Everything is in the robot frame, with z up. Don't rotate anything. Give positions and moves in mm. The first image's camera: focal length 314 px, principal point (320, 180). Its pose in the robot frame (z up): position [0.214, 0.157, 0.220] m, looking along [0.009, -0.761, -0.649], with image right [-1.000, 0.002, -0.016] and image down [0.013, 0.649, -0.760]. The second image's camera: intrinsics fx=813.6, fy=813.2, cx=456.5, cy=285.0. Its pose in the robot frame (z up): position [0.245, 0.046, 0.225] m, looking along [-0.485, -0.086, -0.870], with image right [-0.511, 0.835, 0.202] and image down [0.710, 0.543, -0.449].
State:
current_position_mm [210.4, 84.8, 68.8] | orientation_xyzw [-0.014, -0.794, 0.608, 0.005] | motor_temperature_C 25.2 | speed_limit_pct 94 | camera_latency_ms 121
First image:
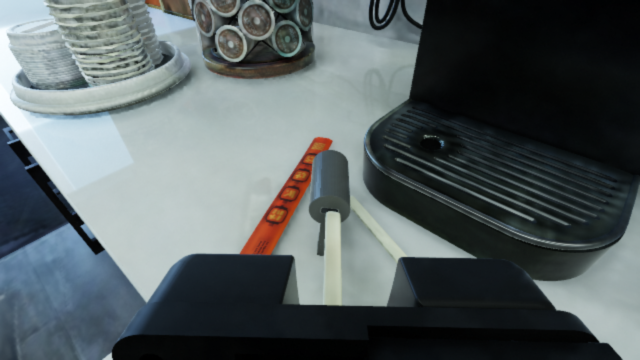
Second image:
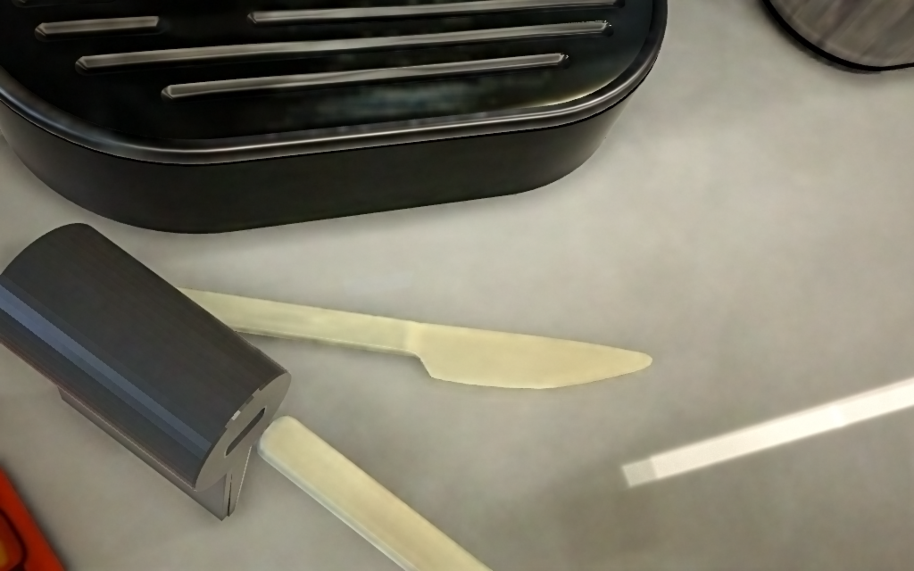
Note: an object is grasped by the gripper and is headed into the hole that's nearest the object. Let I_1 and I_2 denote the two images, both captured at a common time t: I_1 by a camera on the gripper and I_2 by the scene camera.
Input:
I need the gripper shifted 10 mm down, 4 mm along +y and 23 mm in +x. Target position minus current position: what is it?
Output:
[23.0, 4.0, -10.0]
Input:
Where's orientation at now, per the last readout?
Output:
[-0.014, -0.794, 0.608, 0.005]
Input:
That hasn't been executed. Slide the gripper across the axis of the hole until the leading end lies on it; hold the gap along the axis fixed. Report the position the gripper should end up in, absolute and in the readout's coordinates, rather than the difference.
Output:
[212.7, 84.7, 66.6]
